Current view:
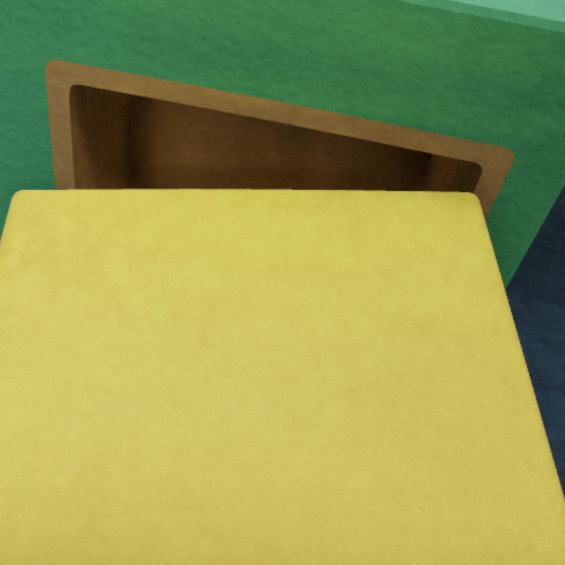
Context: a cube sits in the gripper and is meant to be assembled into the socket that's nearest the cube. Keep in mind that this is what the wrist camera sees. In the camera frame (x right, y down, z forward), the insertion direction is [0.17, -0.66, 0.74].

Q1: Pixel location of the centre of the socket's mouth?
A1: (248, 266)
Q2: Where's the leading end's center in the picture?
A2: (243, 317)
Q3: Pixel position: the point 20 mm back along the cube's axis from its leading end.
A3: (243, 418)
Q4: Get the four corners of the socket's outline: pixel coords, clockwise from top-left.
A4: (68, 79), (487, 164), (379, 401), (82, 337)
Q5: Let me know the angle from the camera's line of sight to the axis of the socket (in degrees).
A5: 48
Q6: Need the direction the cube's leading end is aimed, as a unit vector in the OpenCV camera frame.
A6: [-0.01, -0.74, 0.67]
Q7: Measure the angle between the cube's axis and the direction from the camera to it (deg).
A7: 57
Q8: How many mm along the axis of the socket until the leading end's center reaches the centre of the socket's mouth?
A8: 13 mm
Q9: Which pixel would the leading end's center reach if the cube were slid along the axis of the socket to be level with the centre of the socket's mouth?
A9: (254, 265)
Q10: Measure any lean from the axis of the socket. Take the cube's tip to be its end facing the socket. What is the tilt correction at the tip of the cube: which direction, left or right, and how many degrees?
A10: Right, 11°
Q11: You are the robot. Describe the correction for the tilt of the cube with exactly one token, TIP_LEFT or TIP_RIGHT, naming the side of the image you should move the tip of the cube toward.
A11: TIP_RIGHT
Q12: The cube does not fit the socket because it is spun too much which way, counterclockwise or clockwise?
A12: counterclockwise
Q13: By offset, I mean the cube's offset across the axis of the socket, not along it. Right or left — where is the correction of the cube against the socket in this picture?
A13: Left
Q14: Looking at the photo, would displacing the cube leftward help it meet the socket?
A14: Yes
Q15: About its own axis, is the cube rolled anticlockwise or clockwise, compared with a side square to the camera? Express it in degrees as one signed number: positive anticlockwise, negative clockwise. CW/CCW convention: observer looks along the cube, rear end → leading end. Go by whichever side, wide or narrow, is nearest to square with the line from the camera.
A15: -1
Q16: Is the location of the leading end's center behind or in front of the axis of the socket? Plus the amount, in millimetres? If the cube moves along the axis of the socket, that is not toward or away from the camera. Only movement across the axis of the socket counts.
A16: 1 mm in front
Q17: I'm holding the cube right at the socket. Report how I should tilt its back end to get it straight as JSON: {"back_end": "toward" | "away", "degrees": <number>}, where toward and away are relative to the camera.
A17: {"back_end": "toward", "degrees": 4}
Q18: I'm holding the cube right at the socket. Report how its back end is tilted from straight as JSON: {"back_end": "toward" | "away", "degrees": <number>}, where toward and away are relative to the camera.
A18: {"back_end": "away", "degrees": 4}
